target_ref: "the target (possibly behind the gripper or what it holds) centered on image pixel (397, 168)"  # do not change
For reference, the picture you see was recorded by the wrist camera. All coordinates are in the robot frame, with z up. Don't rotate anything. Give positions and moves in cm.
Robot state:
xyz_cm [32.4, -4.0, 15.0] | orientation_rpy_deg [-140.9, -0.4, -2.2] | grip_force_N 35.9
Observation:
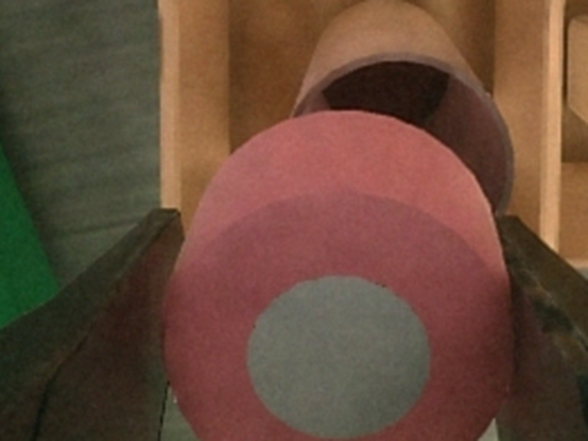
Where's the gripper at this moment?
[32.4, -4.0, 15.0]

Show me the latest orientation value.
[-140.9, -0.4, -2.2]

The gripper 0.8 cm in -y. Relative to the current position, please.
[0.0, -0.8, 0.0]
